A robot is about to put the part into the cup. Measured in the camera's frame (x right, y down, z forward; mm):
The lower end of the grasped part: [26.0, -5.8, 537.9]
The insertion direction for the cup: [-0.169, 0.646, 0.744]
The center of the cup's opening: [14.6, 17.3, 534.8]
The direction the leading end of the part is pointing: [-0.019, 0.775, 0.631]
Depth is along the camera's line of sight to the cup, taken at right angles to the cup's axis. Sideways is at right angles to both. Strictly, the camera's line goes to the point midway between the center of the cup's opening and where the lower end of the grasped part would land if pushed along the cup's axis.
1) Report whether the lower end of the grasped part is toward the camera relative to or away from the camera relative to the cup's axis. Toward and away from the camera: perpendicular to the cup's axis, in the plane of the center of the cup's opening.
Away
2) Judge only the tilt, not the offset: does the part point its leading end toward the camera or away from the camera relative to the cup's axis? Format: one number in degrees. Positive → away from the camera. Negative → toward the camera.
-8
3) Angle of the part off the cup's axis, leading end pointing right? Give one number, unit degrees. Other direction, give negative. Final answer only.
+11
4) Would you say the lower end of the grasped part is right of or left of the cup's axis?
Right
